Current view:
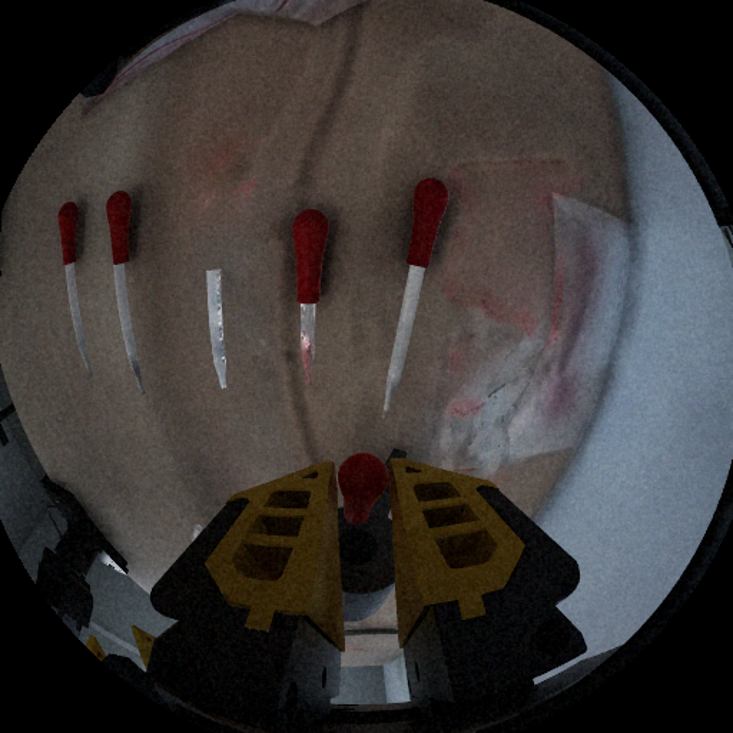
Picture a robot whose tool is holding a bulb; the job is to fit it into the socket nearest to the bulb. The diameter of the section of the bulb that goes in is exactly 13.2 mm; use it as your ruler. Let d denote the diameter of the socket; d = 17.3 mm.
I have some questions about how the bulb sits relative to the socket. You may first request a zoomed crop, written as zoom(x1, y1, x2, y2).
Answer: zoom(230, 350, 460, 580)
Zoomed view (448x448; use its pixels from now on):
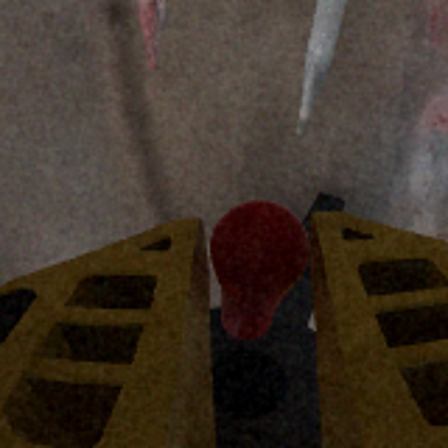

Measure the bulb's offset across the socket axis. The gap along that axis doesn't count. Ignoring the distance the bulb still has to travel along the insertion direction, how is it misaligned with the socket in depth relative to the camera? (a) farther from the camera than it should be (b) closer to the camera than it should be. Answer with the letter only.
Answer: a

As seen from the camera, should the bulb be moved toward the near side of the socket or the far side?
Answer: near

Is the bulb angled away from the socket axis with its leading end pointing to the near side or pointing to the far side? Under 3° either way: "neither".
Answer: far side

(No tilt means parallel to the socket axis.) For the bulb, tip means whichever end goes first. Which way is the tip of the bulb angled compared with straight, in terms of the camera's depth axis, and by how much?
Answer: Away from the camera, 17°

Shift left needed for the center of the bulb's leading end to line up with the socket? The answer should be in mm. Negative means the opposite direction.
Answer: -3.4
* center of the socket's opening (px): x=247, y=382
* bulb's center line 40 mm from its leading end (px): x=263, y=226
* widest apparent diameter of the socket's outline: 84 px
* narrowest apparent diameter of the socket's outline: 67 px
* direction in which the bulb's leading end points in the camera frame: [-0.09, 0.77, 0.63]
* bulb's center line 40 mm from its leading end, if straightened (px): x=276, y=172
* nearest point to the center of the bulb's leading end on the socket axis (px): x=254, y=358
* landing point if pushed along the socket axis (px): x=240, y=344
